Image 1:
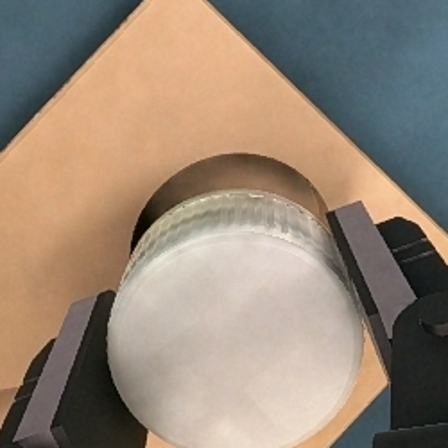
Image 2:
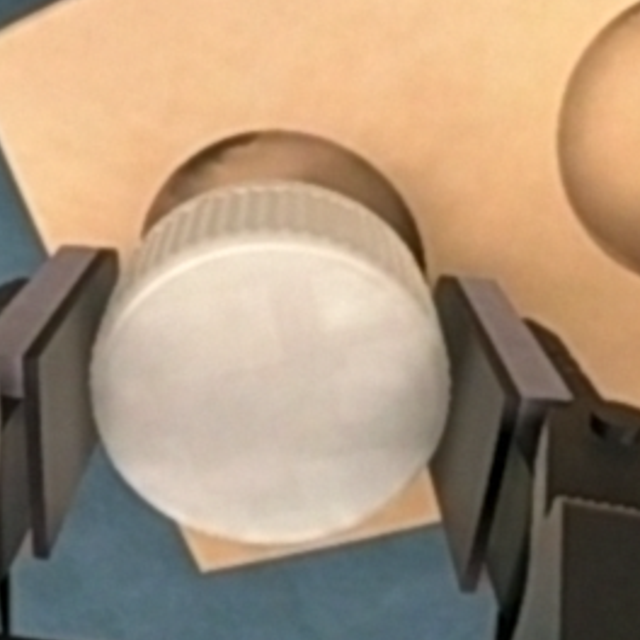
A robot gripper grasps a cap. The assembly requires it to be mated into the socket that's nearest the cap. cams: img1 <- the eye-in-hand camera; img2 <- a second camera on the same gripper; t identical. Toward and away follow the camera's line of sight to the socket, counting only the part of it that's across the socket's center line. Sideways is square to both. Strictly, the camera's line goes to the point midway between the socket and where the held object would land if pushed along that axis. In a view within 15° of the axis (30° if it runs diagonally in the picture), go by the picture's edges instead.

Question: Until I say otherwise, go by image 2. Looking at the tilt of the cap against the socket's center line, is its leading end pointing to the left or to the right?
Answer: left
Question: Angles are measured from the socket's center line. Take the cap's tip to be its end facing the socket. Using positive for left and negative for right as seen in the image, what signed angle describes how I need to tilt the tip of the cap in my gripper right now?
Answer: -9°
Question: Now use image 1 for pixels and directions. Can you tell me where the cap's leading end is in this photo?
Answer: (237, 296)
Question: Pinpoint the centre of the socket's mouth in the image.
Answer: (235, 253)
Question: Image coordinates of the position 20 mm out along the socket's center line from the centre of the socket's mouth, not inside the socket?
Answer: (252, 294)
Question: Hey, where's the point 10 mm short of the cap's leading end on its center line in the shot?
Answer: (237, 323)
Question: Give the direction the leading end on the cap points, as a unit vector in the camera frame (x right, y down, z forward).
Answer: [-0.05, -0.20, 0.98]
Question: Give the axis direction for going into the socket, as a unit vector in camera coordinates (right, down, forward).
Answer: [-0.21, -0.18, 0.96]
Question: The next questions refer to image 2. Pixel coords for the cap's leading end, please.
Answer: (271, 334)
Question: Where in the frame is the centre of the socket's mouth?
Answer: (278, 274)
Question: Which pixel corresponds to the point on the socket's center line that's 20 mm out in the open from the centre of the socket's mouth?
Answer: (253, 325)
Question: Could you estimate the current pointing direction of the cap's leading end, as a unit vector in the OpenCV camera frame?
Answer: [0.04, -0.41, 0.91]
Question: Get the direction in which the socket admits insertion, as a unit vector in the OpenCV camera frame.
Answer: [0.19, -0.36, 0.91]
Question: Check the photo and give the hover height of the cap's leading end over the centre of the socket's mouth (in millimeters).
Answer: 20
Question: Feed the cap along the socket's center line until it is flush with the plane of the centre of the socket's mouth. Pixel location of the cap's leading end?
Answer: (294, 282)
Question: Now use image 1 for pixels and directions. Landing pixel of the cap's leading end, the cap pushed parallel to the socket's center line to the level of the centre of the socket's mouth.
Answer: (223, 255)
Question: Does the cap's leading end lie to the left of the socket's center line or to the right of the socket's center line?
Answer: left
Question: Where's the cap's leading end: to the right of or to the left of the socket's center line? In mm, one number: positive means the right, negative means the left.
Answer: -2
